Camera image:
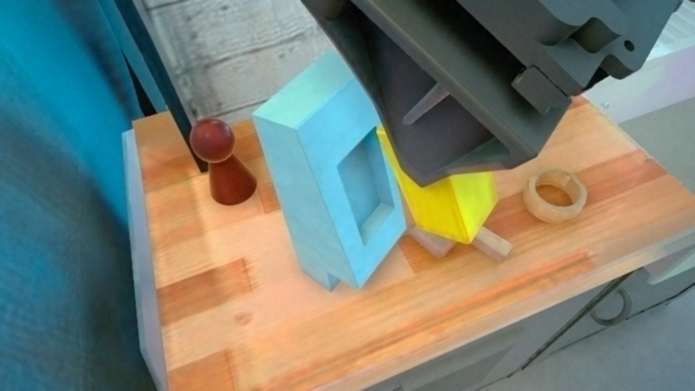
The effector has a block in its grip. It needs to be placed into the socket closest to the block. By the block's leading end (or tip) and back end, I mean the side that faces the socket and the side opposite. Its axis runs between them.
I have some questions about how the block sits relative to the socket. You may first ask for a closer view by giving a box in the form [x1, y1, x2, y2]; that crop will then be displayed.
[170, 0, 520, 350]
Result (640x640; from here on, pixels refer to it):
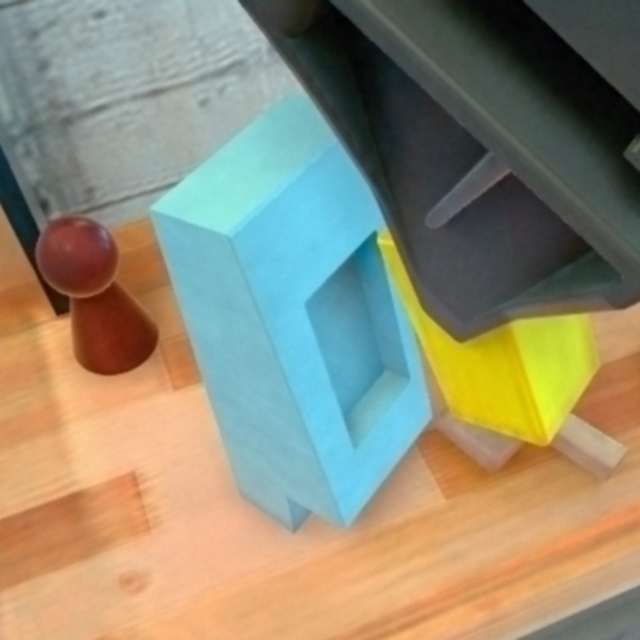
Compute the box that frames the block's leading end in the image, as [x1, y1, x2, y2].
[372, 159, 507, 418]
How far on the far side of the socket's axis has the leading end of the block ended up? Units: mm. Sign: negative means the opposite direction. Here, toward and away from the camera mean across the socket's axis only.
-16.7
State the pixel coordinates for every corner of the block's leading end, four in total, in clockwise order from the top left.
(445,159), (507,342), (451,418), (372,239)
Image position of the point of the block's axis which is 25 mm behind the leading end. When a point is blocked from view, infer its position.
(539,316)
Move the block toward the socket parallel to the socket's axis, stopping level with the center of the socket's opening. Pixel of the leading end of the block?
(358,268)
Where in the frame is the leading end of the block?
(448,297)
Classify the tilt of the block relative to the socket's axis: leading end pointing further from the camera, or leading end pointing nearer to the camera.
Further
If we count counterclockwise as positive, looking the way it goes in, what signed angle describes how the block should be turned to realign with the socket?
-3°
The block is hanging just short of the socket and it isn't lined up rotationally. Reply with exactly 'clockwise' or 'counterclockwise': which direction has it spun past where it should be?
counterclockwise
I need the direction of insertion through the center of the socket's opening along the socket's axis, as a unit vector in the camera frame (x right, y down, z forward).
[-0.77, -0.32, 0.56]
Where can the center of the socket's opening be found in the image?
(364,347)
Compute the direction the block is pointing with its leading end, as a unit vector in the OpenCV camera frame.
[-0.70, -0.22, 0.68]
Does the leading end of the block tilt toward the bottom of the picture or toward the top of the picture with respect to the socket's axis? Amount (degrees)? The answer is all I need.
Down, 5°
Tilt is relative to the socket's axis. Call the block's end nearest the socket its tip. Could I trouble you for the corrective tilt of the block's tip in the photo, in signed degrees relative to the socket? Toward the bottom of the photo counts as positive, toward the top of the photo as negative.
-5°
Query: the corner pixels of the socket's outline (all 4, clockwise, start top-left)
(376,228), (411,381), (354,451), (303,303)
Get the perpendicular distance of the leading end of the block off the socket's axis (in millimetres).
25.9 mm
